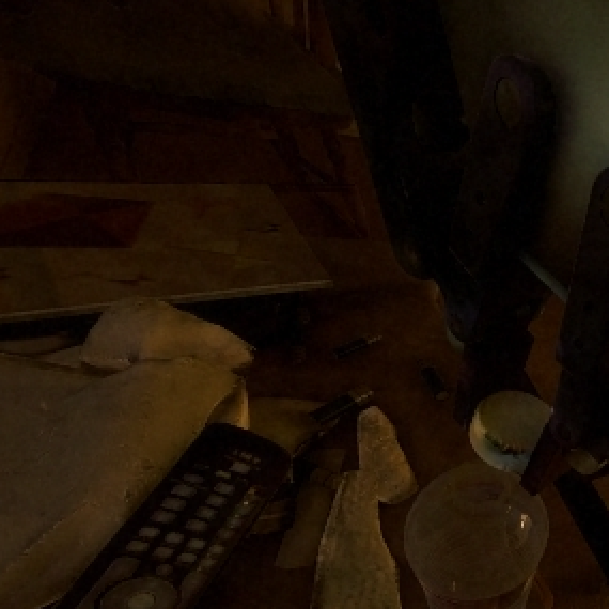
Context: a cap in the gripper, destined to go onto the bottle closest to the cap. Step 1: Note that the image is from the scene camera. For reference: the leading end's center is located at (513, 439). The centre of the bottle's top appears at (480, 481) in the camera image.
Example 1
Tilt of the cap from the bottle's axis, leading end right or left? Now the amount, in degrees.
11 degrees left

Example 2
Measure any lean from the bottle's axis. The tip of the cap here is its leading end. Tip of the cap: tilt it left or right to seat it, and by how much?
Right by 11°
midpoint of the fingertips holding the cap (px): (515, 444)

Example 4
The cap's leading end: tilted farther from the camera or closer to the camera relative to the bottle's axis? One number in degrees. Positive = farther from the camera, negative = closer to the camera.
-1
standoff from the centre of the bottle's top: 34.3 mm
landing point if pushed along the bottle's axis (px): (509, 487)
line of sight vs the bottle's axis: 31 degrees
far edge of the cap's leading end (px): (514, 407)

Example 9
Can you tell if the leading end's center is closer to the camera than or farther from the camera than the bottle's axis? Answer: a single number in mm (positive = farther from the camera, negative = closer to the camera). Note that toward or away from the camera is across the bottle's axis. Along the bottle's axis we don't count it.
-2.3

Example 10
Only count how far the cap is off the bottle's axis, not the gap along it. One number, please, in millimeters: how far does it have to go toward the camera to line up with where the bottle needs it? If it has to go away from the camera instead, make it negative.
-2.3 mm
